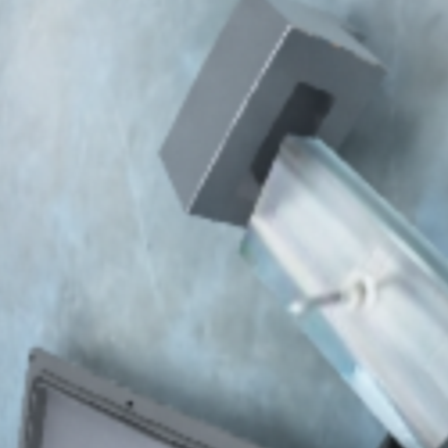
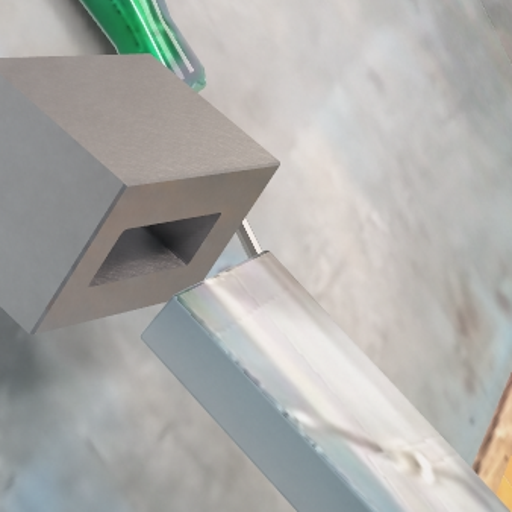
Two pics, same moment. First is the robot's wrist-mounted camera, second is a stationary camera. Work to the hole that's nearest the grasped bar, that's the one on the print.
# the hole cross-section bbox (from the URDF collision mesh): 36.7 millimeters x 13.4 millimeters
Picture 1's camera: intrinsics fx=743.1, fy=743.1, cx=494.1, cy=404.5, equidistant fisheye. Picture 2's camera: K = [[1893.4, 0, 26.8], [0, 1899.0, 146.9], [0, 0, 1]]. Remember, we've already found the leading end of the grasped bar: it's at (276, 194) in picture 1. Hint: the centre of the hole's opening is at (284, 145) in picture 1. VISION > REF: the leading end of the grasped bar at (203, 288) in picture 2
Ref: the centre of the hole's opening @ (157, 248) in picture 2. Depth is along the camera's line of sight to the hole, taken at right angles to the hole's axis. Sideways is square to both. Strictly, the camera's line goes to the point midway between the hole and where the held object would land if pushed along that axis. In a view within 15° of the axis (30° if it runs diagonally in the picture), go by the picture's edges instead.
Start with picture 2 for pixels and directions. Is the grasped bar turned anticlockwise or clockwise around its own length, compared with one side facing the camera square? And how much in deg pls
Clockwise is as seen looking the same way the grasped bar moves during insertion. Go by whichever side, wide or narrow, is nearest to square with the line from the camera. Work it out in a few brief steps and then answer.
Across its leading end, its midline runs from (184, 310) to (221, 266)
Square to the camera, that would run from (178, 310) to (227, 266)
So it's rolled about 31° anticlockwise
Answer: 31° anticlockwise

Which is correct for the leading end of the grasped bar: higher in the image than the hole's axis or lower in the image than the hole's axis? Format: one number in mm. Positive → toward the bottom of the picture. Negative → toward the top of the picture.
-0.1

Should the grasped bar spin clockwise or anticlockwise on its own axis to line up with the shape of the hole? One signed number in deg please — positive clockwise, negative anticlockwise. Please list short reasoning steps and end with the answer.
Across its leading end, its midline runs from (184, 310) to (221, 266)
Matched to the hole, that would run from (183, 310) to (223, 266)
So it's rolled about 6° anticlockwise
Answer: 6

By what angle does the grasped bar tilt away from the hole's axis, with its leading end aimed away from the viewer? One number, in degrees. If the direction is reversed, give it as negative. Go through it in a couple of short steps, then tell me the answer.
Leading end at (203, 288)
30 mm back along its center line: (318, 414)
If it were straight, that would be at (328, 400)
The difference has a component of 4.1 px away from the viewer
At about 1.34 px/mm, that's 4.1 / 1.34 = 3.1 mm
Its back end leans asin(3.1 / 30) = 6° that way, so its leading end points toward the viewer
Answer: -6

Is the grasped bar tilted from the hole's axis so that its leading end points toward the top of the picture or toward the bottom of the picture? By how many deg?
6° up

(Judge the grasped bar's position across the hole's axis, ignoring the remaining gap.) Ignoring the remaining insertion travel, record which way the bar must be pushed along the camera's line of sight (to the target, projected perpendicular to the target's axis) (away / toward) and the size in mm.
Away, 9.2 mm

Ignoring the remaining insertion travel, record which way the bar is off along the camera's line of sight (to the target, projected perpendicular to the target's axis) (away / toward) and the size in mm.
Toward, 9.2 mm
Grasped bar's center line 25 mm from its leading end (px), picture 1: (325, 247)
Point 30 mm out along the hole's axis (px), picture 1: (326, 202)
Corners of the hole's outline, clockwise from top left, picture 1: (299, 80), (338, 97), (272, 206), (233, 195)
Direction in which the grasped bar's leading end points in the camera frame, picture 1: [-0.64, -0.66, 0.39]
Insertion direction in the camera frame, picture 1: [-0.53, -0.70, 0.48]
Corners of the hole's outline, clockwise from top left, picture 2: (123, 229), (222, 212), (187, 265), (86, 287)
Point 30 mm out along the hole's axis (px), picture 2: (275, 353)
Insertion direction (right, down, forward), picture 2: [-0.68, -0.61, 0.42]
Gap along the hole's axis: 14.8 mm
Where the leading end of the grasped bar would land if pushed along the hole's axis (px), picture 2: (144, 236)
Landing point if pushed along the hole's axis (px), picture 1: (258, 167)
